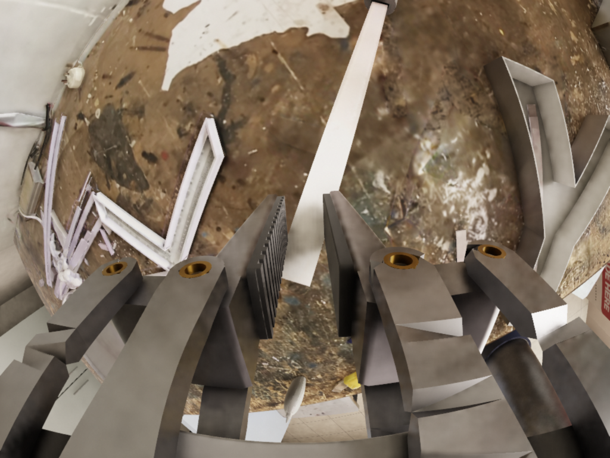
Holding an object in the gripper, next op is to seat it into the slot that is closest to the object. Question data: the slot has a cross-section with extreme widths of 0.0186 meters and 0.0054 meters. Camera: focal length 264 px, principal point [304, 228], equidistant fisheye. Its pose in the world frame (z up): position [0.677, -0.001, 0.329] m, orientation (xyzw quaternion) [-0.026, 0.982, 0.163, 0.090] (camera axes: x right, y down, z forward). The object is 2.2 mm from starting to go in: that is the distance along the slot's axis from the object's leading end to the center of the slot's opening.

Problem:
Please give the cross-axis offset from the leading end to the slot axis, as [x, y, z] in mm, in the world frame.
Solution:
[0.2, 0.0, 0.0]

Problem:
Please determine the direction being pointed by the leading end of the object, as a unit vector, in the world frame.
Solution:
[-0.17, -0.78, -0.61]

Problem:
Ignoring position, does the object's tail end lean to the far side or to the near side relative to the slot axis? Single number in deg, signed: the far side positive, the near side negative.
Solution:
-8

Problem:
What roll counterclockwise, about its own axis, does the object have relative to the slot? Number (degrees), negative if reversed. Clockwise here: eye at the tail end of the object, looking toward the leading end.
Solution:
2

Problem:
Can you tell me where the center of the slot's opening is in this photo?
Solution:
[379, 3]

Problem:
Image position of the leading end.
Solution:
[379, 4]

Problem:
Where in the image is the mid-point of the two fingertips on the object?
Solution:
[304, 218]

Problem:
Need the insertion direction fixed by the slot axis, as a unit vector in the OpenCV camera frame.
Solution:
[0.30, -0.94, 0.14]

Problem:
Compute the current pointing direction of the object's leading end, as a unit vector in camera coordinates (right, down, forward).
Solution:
[0.30, -0.91, 0.28]

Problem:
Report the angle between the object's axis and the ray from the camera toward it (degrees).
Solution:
22 degrees

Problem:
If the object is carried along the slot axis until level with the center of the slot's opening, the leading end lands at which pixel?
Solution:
[380, 3]
